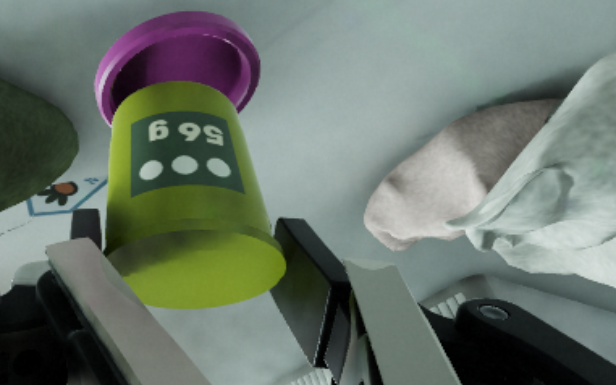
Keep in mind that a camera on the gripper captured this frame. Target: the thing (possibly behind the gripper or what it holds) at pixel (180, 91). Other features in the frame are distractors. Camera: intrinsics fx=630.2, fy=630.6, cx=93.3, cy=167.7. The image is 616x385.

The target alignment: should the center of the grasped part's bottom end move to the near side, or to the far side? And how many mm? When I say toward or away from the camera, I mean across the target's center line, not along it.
Near side, 2.6 mm
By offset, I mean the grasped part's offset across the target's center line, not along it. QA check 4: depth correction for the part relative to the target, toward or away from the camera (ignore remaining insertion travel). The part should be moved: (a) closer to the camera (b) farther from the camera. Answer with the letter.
a
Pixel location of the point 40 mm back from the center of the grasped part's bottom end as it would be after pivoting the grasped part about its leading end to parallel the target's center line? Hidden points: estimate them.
[207, 233]
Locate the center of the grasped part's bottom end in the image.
[174, 121]
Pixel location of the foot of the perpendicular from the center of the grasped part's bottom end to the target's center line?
[186, 111]
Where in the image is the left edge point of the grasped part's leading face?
[114, 131]
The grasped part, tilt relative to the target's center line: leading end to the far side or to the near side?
Near side
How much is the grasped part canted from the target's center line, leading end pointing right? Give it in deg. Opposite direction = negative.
10.1
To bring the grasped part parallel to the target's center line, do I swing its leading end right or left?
Left
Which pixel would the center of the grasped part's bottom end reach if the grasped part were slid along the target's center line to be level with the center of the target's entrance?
[168, 101]
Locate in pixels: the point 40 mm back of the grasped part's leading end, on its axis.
[181, 241]
